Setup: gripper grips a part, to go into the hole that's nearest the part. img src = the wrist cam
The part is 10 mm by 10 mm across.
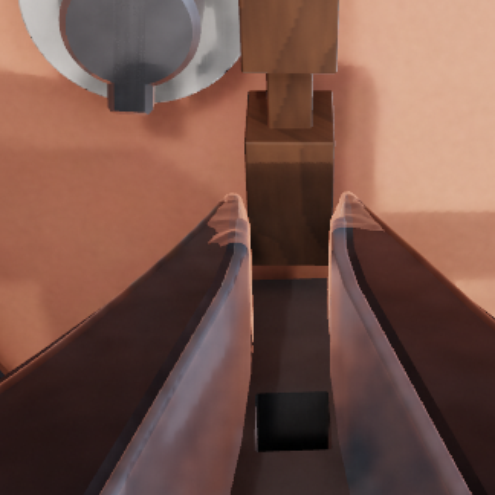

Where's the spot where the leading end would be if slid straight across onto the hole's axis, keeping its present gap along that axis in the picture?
(288, 230)
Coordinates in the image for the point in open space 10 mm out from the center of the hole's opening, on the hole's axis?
(291, 370)
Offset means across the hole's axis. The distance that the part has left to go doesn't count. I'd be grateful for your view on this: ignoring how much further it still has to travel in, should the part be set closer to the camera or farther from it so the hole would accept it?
farther
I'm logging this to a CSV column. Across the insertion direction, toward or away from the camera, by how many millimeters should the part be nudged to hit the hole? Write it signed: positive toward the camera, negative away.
-1.6
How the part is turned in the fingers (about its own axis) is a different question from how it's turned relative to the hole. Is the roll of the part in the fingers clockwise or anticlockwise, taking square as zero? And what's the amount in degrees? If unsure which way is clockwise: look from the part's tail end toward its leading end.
0°
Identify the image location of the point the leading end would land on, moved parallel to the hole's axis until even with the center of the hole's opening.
(294, 429)
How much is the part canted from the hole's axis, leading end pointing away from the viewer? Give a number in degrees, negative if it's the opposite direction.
7
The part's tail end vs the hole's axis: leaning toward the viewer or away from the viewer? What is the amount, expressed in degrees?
Toward, 7°
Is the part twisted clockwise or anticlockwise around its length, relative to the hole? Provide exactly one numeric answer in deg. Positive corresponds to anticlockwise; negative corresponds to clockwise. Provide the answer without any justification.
-2
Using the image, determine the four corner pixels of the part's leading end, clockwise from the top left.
(252, 210), (329, 210), (331, 267), (249, 267)
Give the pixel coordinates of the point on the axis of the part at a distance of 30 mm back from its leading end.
(289, 38)
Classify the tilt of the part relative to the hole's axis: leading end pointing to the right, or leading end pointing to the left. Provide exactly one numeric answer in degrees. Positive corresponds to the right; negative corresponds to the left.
-1
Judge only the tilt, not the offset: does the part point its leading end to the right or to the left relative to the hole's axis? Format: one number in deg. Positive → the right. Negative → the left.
-1
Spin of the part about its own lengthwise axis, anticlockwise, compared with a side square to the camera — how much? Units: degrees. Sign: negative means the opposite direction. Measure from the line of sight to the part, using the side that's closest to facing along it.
-1
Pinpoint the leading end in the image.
(290, 238)
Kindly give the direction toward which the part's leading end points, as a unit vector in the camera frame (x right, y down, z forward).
[0.00, 0.79, 0.61]
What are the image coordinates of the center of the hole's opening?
(292, 420)
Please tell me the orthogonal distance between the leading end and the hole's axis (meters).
0.0016 m
